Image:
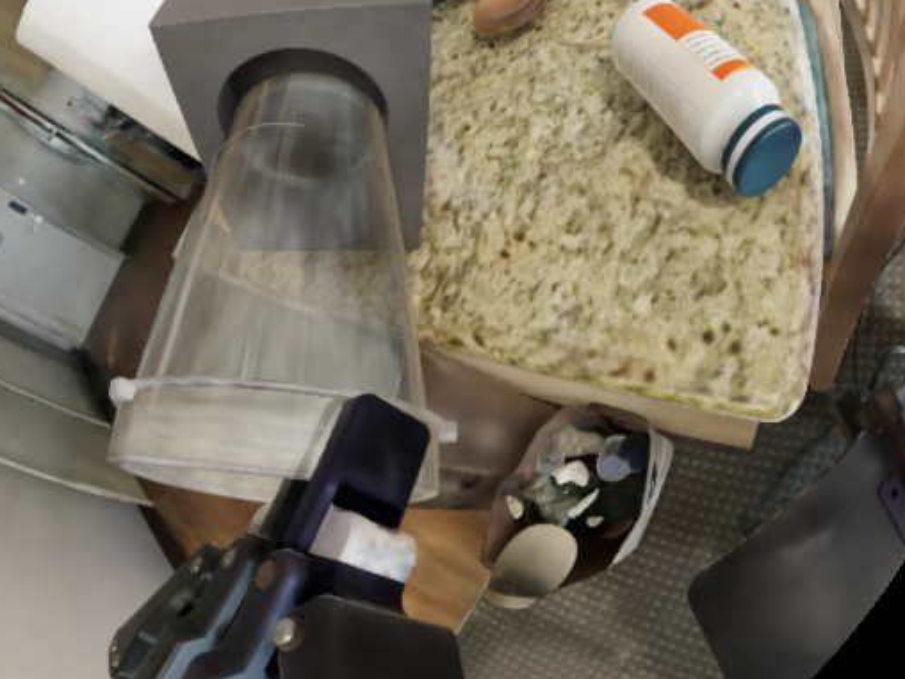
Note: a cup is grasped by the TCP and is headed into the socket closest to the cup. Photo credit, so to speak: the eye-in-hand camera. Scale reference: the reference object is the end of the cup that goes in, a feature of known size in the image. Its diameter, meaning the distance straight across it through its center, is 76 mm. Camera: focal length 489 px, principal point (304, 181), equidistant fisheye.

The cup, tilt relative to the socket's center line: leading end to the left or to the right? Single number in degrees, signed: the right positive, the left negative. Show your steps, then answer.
Leading end at (308, 130)
50 mm back along its center line: (299, 212)
If it were straight, that would be at (298, 213)
The difference has a component of 1.6 px to the right
At about 2.46 px/mm, that's 1.6 / 2.46 = 0.7 mm
Its back end leans asin(0.7 / 50) = 1° that way, so its leading end points to the left
Answer: -1

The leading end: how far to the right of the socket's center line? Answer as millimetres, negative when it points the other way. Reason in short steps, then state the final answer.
Leading end at (308, 130), socket at (302, 120)
Gap along the axis ≈ 2.1 mm
Pushed straight in, it lands at (308, 127)
Its miss has a component of 7.4 px to the right
Scale that way ≈ 2.1 px/mm
Offset = 7.4 / 2.1 = 3.5 mm
Answer: 3.5

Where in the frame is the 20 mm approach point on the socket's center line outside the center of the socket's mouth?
(297, 150)

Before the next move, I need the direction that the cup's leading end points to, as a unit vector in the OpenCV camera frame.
[0.07, -0.75, 0.66]
